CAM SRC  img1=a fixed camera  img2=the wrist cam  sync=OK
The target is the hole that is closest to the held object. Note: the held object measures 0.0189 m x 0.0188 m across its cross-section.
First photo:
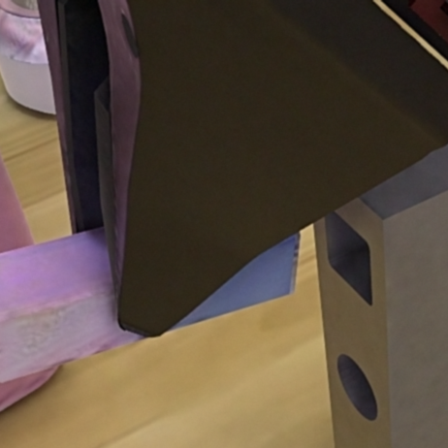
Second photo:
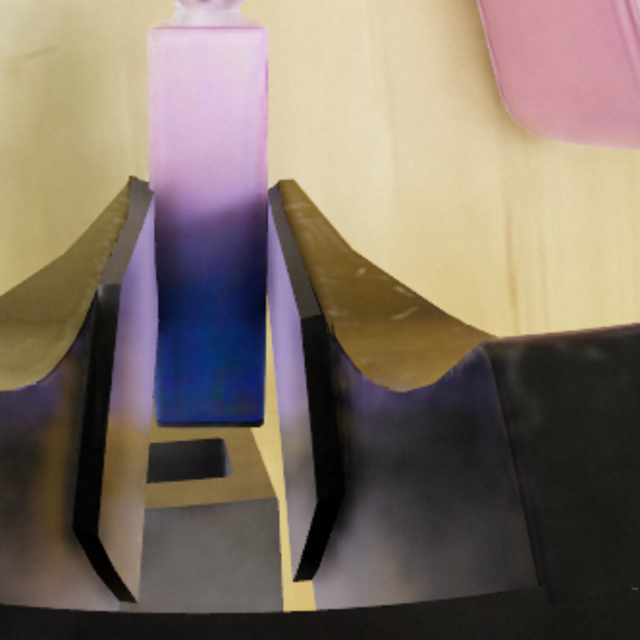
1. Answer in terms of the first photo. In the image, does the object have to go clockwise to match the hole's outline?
No.

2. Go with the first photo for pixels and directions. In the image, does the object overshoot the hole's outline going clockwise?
Yes.

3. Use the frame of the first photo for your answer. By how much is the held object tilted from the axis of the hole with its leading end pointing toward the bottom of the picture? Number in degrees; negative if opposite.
+7.5

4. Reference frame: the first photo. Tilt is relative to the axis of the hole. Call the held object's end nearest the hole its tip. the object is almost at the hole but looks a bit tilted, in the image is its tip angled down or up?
its tip is angled down.

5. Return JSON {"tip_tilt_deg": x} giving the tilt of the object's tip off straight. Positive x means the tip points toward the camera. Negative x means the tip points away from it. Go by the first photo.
{"tip_tilt_deg": -3.8}

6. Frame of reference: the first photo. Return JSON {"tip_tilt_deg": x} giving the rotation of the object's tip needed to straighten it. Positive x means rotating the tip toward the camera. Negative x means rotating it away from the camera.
{"tip_tilt_deg": 3.8}

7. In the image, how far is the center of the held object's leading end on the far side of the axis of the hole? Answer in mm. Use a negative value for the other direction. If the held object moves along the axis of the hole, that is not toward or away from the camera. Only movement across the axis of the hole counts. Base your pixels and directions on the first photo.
-0.5
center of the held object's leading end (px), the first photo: (279, 239)
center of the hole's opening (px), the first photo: (347, 254)
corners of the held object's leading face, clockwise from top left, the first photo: (263, 182), (302, 232), (295, 295), (258, 245)
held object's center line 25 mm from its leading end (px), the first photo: (177, 268)
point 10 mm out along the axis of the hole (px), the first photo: (311, 271)
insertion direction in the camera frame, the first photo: [0.85, -0.42, 0.32]
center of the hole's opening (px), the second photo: (177, 460)
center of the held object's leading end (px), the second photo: (209, 404)
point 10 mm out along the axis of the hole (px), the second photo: (174, 412)
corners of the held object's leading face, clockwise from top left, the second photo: (160, 381), (258, 380), (264, 428), (155, 429)
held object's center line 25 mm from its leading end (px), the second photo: (209, 276)
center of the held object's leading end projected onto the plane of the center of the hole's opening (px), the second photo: (214, 472)
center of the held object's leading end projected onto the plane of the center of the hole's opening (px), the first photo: (331, 215)

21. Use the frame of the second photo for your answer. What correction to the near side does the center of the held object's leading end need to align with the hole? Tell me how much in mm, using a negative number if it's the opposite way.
-7.1

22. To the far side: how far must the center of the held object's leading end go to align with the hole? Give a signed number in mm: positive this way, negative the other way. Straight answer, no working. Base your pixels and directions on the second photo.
+7.1
